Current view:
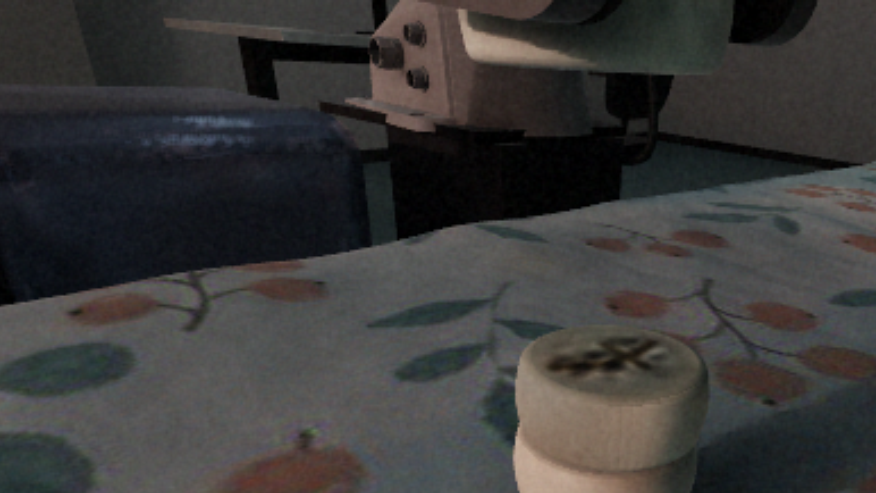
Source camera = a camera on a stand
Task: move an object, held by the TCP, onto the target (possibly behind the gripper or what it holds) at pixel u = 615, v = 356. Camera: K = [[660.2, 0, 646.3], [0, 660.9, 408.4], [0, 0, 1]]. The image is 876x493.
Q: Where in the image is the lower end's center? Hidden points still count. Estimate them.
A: (596, 68)
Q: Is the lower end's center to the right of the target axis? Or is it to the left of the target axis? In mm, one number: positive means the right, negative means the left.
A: -3.6
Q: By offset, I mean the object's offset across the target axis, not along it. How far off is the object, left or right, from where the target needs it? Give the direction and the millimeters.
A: 3.6 mm left
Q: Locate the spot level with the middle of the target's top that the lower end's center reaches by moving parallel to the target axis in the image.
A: (584, 374)
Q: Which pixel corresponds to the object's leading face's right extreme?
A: (721, 74)
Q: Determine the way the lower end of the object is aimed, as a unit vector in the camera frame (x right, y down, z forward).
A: [-0.04, 0.88, 0.47]
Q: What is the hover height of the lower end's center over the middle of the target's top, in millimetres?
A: 32.3 mm
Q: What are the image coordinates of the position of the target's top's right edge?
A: (709, 361)
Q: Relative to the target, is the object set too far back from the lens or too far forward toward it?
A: Too far forward toward the lens, 5.7 mm.
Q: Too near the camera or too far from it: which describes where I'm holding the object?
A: Too near the camera.
